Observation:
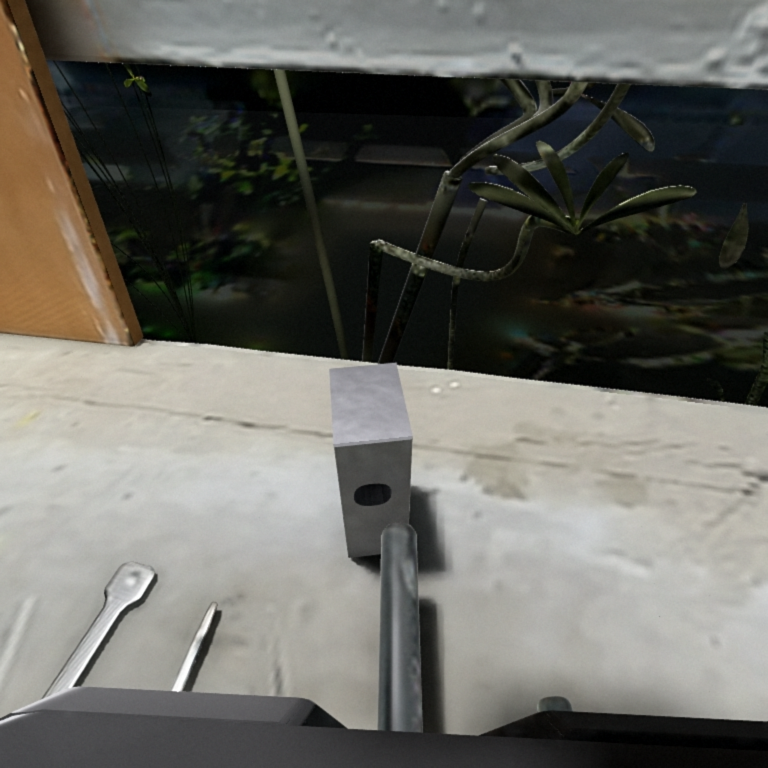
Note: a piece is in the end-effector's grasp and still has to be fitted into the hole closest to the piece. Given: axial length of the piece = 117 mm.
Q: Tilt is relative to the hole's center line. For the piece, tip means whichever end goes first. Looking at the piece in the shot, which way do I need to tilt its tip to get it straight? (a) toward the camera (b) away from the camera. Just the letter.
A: b

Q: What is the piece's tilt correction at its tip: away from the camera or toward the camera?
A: The tip needs 5° away from the camera.

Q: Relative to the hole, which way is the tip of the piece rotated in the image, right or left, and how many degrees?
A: Right, 8 degrees

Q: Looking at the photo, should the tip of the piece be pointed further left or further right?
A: It should be pointed further left.

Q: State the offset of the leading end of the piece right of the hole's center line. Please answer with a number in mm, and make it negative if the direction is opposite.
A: 5.5

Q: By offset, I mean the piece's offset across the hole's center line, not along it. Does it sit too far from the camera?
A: Yes.

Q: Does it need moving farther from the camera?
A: No.

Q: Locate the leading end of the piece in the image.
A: [398, 527]

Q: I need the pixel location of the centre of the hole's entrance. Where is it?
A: [372, 495]

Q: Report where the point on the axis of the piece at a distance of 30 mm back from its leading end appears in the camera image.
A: [399, 662]

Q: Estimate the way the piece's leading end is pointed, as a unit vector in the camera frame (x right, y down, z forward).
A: [0.02, -0.74, 0.67]

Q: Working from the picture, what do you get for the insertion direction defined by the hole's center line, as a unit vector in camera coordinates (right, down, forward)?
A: [-0.12, -0.67, 0.73]

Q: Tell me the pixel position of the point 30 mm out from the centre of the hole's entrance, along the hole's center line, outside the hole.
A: [387, 610]

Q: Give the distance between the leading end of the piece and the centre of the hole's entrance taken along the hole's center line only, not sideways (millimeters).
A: 9.5 mm

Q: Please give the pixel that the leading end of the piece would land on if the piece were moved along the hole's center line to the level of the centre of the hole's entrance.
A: [393, 495]

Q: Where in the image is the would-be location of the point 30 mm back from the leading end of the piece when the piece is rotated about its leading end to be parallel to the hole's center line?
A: [419, 656]
